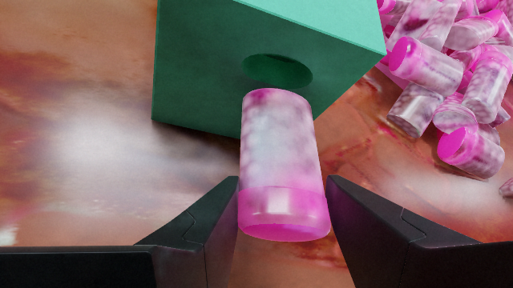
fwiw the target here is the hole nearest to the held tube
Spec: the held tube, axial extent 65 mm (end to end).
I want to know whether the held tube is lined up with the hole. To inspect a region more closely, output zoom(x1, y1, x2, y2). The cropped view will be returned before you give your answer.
zoom(170, 10, 430, 270)
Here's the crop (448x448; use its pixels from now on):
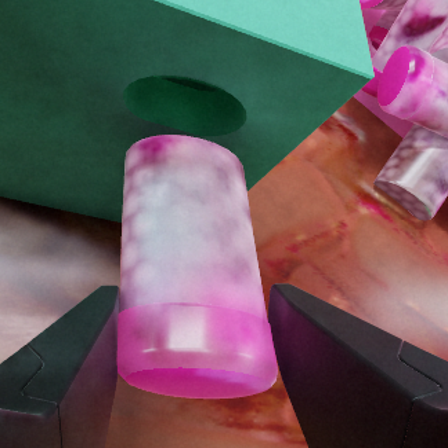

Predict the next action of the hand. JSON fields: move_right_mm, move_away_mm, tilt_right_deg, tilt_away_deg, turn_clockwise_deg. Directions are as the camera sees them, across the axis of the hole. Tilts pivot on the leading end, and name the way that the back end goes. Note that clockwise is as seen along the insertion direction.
{"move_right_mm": -0.4, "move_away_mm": -9.2, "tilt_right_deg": -4, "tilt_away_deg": 7, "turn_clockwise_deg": 0}

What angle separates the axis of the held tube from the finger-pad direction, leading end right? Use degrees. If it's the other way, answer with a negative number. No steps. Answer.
0

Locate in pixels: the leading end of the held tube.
(187, 160)

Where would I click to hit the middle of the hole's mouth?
(187, 106)

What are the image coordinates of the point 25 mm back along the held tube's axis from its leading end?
(191, 232)

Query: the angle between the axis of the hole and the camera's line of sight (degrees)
49

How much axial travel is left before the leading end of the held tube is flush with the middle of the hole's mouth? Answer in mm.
11.9 mm

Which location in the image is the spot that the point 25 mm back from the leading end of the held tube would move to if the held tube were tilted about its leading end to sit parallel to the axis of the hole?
(185, 238)

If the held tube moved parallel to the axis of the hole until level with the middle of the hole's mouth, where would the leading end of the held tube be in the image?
(188, 127)

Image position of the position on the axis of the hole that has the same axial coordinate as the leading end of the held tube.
(186, 140)
